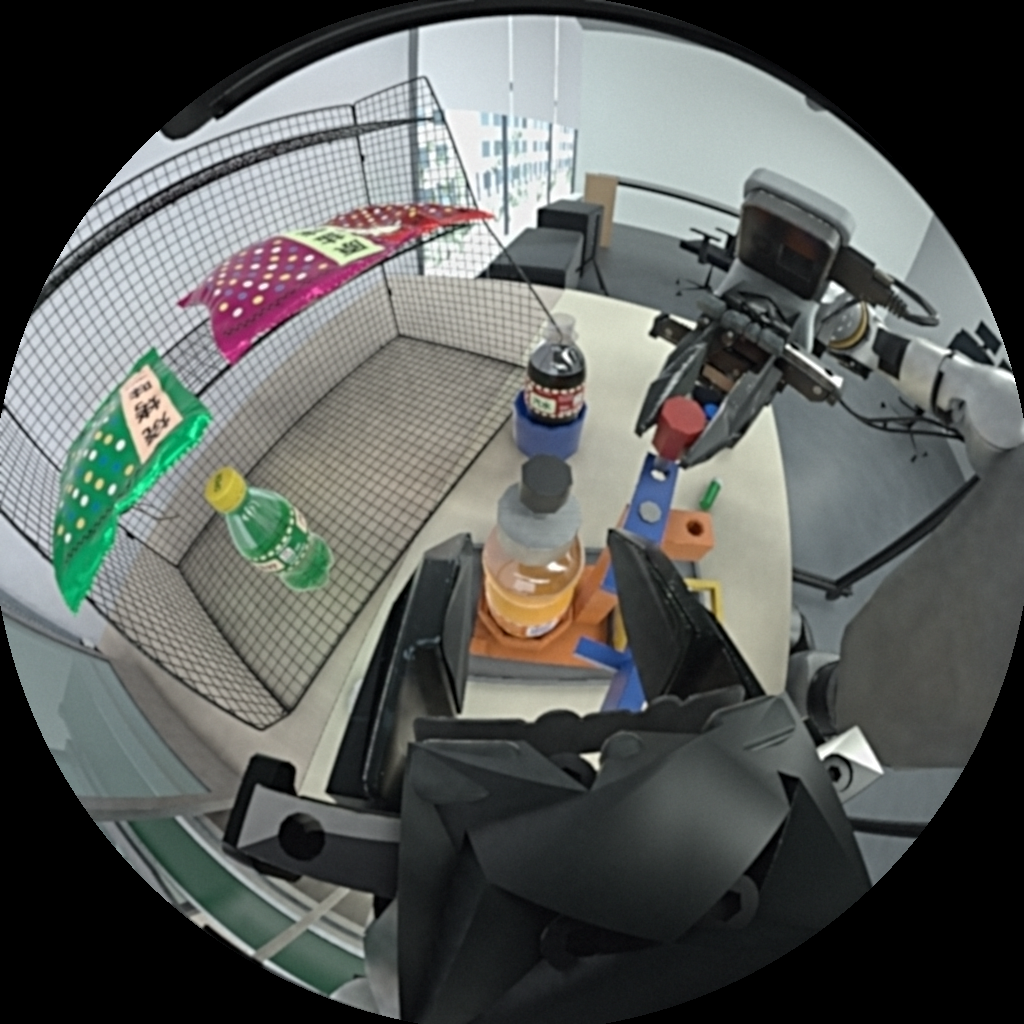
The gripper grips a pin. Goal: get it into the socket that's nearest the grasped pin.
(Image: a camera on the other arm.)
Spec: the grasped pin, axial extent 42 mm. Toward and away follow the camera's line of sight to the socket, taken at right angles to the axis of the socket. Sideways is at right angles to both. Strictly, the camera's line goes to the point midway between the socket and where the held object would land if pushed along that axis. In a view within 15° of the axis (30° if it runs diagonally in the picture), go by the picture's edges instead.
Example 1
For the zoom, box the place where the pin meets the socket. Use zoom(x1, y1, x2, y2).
zoom(600, 400, 700, 500)
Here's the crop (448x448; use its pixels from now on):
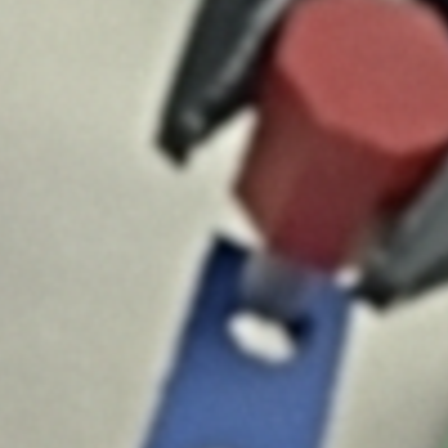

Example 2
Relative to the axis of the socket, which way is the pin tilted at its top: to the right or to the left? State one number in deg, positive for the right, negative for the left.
-1

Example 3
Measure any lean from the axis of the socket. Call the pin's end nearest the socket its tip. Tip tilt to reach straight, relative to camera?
9° toward the camera.

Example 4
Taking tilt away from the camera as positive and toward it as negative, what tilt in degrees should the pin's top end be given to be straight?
+9°

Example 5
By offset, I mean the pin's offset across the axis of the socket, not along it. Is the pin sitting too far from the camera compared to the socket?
No

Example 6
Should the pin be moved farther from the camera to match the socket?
Yes
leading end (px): (264, 311)
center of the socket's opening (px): (271, 320)
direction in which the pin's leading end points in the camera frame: [0.11, 0.39, 0.91]
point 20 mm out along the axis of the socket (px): (333, 198)
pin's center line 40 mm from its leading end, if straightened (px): (398, 36)
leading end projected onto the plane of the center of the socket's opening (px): (256, 326)
